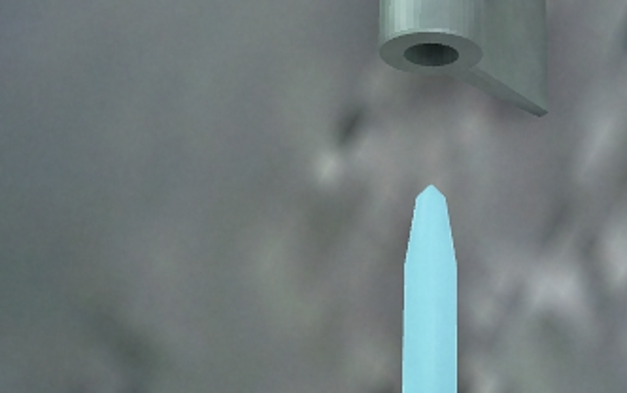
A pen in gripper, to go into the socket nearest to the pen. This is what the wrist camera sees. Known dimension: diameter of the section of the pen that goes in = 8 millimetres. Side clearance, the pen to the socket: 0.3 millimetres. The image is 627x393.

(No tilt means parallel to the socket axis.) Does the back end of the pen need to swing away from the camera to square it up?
No
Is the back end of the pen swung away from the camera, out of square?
Yes
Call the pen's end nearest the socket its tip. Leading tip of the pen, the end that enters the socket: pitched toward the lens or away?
Toward the lens
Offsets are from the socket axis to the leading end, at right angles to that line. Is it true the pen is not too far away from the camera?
No
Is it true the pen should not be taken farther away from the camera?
Yes
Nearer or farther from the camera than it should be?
farther
